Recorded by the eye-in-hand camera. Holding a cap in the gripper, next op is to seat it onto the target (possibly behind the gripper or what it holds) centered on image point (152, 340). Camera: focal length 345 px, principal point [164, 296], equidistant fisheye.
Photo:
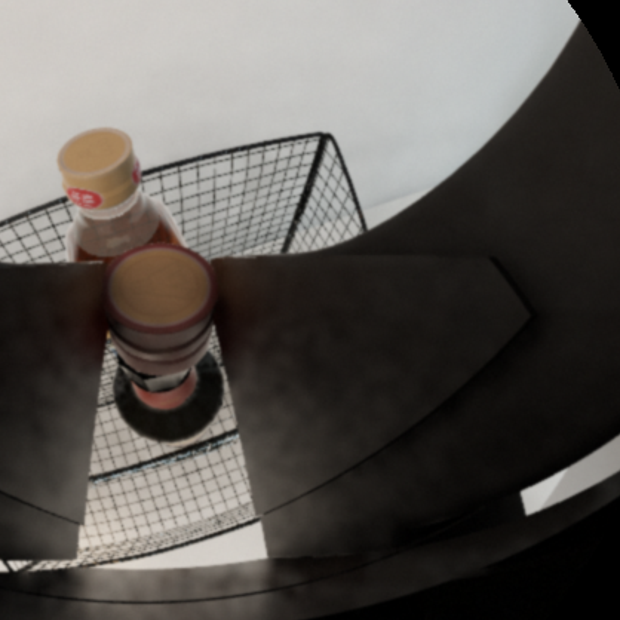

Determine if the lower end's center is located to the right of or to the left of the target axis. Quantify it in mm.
Right, 3.6 mm

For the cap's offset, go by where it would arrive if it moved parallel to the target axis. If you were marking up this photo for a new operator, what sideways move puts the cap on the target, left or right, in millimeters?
Left, 3.6 mm

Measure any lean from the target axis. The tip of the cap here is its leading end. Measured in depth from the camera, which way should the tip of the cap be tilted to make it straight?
Away from the camera

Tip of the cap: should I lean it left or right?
Right.

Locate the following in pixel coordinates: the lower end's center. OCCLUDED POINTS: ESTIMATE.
[161, 332]

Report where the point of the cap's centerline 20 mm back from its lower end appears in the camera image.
[159, 293]

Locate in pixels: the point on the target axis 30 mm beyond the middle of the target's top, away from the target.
[139, 302]

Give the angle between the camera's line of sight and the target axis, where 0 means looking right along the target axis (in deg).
20.1°

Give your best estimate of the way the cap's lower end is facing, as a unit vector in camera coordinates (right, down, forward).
[0.02, 0.62, 0.78]

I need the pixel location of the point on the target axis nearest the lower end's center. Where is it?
[150, 335]

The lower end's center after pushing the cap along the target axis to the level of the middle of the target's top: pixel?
[162, 338]

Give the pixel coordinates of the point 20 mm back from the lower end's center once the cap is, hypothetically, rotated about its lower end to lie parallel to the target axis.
[155, 306]
